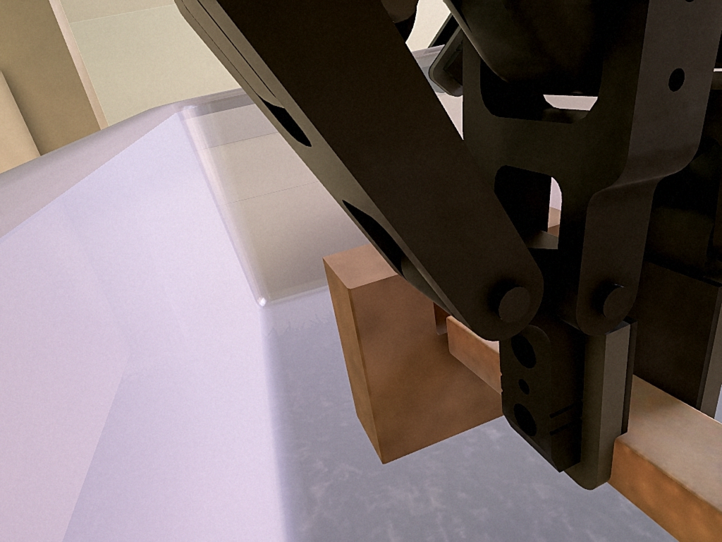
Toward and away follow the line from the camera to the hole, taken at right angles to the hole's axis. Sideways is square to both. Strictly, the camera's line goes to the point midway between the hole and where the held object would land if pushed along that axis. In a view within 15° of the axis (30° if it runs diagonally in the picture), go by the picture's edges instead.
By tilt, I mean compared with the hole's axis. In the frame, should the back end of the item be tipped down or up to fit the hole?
down

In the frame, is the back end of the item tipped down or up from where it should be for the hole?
up

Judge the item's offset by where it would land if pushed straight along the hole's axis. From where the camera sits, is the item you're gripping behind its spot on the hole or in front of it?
Behind

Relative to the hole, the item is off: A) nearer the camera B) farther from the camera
B

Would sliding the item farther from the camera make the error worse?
Yes

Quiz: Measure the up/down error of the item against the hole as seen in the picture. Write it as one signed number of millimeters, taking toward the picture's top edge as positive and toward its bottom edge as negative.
-5.7 mm
